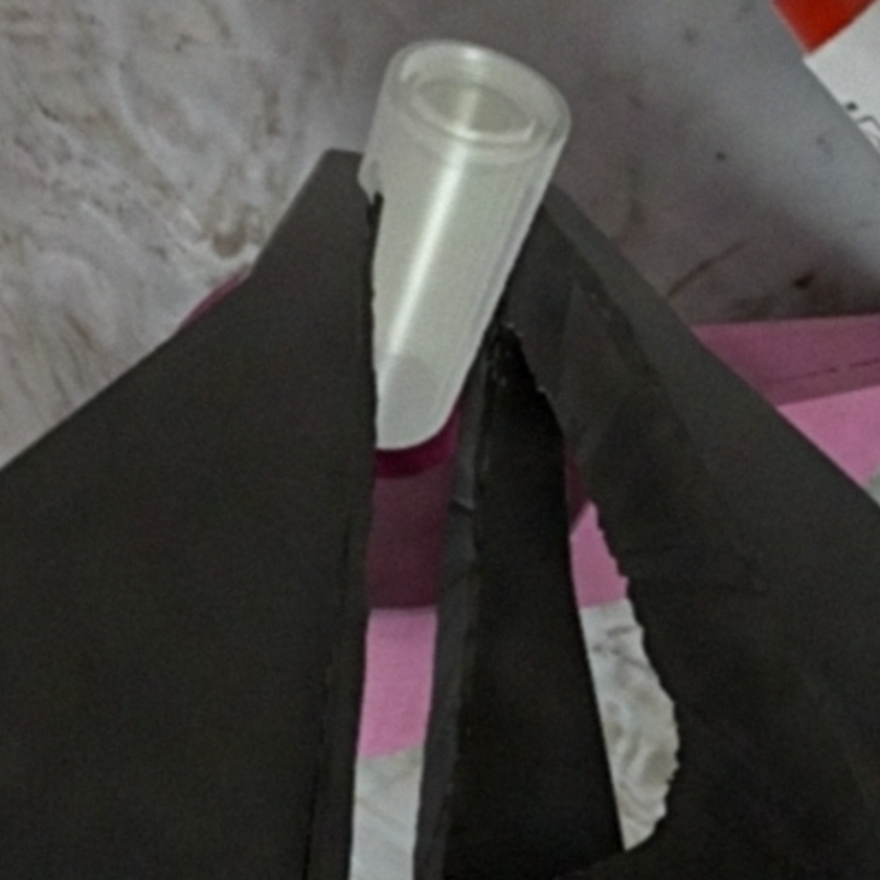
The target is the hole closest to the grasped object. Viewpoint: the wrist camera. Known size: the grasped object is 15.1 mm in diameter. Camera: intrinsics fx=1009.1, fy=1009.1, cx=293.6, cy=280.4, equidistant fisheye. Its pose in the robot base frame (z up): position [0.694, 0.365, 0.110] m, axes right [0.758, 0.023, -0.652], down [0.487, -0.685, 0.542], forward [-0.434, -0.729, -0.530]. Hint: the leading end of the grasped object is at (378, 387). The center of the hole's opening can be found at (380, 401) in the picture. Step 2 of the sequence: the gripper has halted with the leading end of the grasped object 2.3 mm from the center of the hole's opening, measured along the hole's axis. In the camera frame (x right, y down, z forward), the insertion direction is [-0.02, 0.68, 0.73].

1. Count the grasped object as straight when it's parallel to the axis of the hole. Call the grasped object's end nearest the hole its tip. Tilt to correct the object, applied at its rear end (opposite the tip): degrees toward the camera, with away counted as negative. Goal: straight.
2.2°
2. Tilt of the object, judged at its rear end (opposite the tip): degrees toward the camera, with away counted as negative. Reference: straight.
-2.2°
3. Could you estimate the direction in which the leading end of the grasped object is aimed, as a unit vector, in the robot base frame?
[-0.09, -0.99, 0.10]
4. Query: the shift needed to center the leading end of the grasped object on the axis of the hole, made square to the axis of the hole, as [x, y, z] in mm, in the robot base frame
[0.3, 0.0, -0.2]
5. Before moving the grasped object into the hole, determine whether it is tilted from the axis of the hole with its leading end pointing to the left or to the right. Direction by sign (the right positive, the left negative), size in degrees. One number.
-7.1
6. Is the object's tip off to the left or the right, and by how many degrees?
The left, 7.1°
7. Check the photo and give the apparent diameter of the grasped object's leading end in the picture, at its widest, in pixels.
150 px
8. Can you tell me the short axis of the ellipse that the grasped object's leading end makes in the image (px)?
114 px
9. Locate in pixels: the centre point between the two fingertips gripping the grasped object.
(425, 215)
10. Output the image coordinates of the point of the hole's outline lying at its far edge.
(390, 332)
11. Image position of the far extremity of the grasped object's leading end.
(386, 332)
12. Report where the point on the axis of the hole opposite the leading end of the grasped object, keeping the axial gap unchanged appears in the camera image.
(382, 387)
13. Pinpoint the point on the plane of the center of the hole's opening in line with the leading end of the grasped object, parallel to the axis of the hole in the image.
(376, 401)
